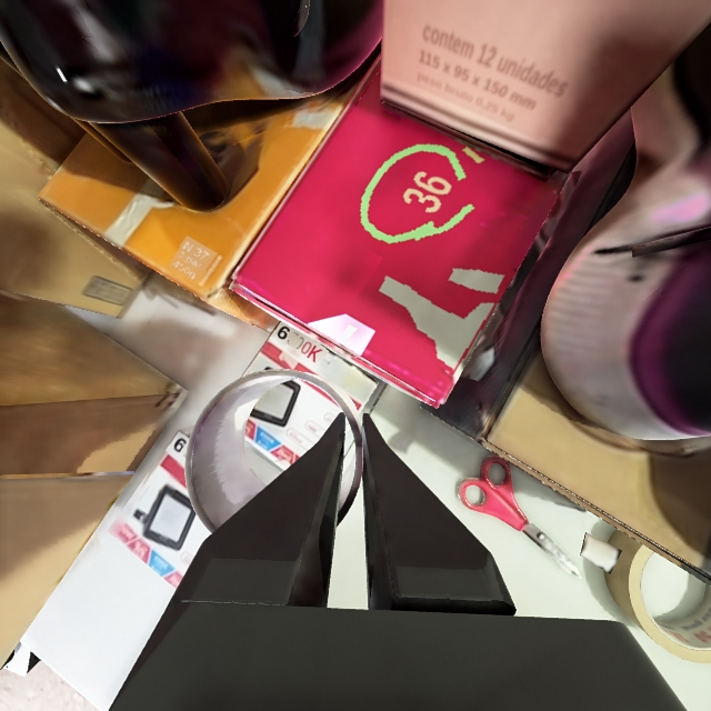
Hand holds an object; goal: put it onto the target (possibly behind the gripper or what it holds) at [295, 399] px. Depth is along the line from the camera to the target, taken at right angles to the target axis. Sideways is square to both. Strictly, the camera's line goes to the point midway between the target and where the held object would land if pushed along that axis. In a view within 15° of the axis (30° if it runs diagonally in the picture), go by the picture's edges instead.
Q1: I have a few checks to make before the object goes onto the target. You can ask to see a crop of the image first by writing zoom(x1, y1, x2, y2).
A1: zoom(130, 230, 560, 660)
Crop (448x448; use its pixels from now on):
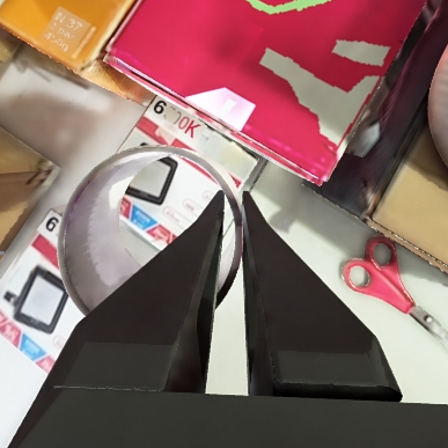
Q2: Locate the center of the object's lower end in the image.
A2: [178, 213]
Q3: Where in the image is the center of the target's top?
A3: [172, 177]
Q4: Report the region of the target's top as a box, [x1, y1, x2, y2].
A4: [84, 91, 260, 271]
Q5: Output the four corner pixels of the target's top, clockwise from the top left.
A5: [157, 91], [260, 158], [188, 271], [84, 195]
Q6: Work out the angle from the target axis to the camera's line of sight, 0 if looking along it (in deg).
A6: 19
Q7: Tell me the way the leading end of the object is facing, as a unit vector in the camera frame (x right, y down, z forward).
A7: [0.01, 0.14, 0.99]
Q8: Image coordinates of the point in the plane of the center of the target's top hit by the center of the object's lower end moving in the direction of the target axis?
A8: [193, 199]
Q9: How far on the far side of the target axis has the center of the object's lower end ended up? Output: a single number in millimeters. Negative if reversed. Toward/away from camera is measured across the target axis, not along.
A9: -8
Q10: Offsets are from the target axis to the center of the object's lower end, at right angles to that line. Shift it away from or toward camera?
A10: Away
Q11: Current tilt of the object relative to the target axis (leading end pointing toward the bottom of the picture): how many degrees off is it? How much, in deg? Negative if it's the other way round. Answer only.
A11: 1
